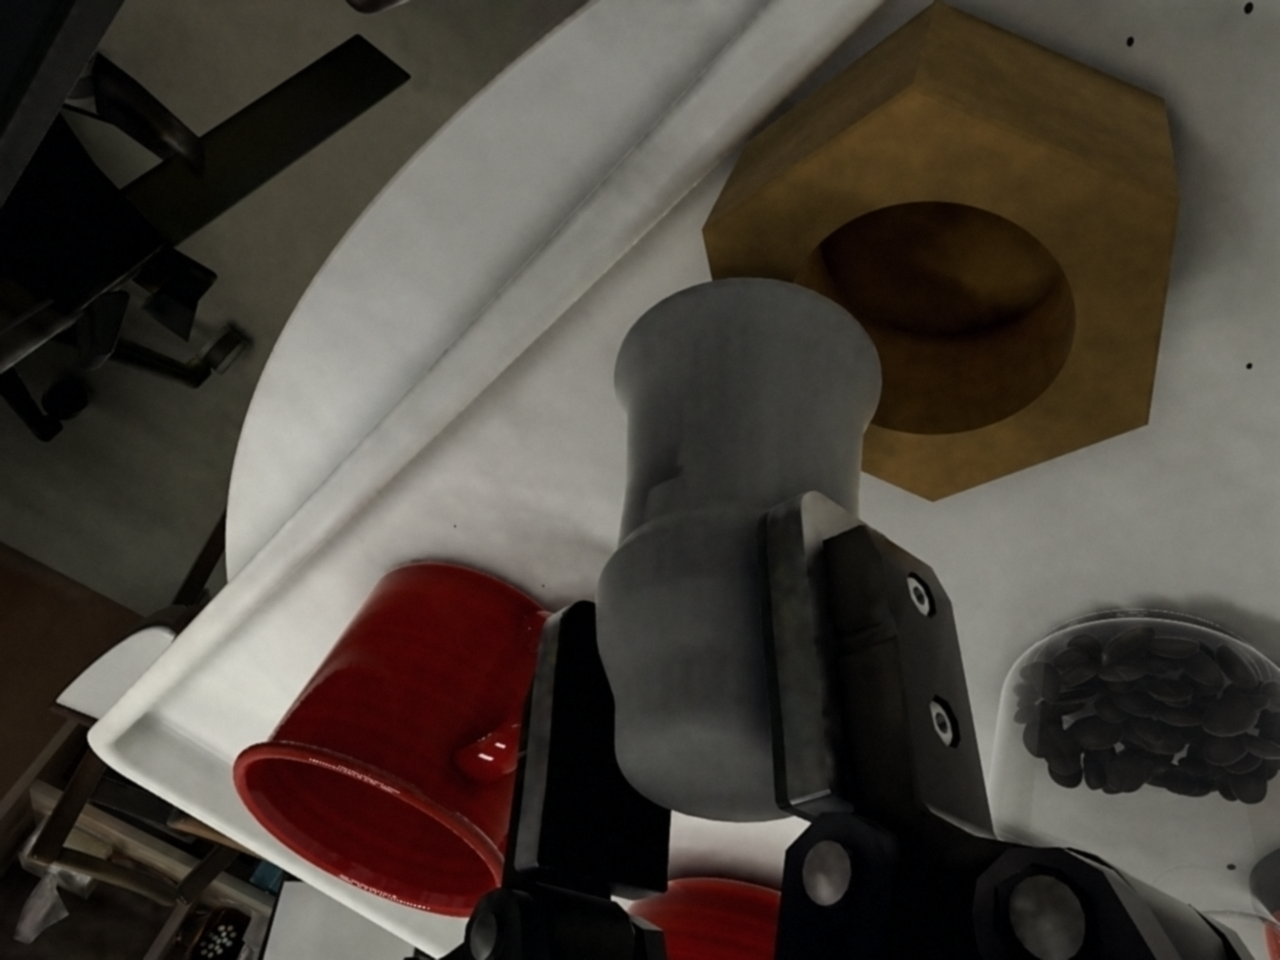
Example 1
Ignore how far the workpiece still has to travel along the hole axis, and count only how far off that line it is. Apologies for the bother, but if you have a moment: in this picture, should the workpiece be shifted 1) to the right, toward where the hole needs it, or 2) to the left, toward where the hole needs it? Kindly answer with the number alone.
1
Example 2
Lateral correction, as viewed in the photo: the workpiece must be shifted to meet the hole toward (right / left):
Right
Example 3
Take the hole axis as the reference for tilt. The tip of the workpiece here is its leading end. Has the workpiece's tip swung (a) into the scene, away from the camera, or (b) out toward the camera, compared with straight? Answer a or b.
b
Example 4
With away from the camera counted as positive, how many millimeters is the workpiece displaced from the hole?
8.4 mm
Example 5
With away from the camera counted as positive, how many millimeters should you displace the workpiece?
-8.4 mm
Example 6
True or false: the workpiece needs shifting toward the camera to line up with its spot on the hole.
True
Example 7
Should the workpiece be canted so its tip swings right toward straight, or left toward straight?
Right
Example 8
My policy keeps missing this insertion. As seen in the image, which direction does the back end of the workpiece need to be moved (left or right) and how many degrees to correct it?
Left, 12.1 degrees
